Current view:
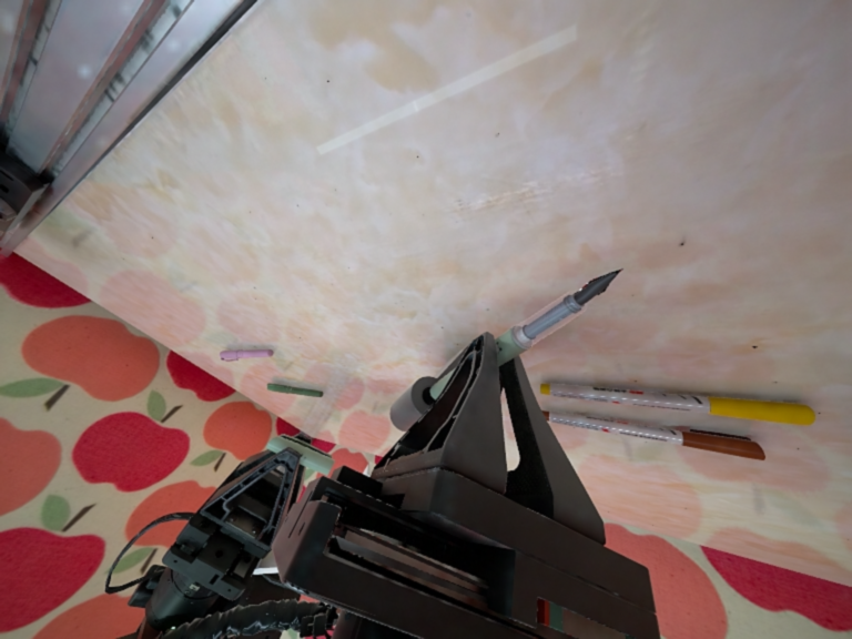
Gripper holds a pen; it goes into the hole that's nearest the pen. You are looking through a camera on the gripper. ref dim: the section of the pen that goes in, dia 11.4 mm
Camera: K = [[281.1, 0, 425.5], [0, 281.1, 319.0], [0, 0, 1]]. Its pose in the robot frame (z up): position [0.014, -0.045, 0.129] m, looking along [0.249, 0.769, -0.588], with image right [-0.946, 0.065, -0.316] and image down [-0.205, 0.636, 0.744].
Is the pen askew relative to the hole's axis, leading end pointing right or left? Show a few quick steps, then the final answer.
Leading end at (435, 393)
50 mm back along its center line: (481, 363)
If it were straight, that would be at (473, 366)
The difference has a component of 8.4 px right
At about 1.73 px/mm, that's 8.4 / 1.73 = 4.9 mm
Its back end leans asin(4.9 / 50) = 6° that way, so its leading end points left
So: left

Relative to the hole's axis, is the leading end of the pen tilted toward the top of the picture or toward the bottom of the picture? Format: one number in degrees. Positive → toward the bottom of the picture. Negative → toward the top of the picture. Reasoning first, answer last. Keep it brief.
Leading end at (435, 393)
50 mm back along its center line: (481, 363)
If it were straight, that would be at (473, 366)
The difference has a component of 4.2 px toward the top of the picture
At about 1.84 px/mm, that's 4.2 / 1.84 = 2.3 mm
Its back end leans asin(2.3 / 50) = 3° that way, so its leading end points toward the bottom of the picture
So: 3

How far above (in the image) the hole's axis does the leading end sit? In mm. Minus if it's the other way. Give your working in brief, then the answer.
Leading end at (435, 393), hole at (430, 396)
Gap along the axis ≈ 1.7 mm
Pushed straight in, it lands at (434, 393)
Its miss has a component of 2.9 px toward the top of the picture
Scale that way ≈ 1.53 px/mm
Offset = 2.9 / 1.53 = 1.9 mm
So: 1.9

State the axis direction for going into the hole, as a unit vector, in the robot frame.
[0.44, 0.90, 0.00]

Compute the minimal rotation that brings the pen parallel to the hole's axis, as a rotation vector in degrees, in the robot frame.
[-4, 2, 4]

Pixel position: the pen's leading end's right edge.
(442, 394)

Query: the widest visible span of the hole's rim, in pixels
19

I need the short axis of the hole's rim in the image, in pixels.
17

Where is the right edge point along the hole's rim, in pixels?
(439, 397)

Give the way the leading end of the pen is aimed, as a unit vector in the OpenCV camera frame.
[-0.44, 0.50, 0.74]

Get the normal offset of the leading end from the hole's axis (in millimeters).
3.4

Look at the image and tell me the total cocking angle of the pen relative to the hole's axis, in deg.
6
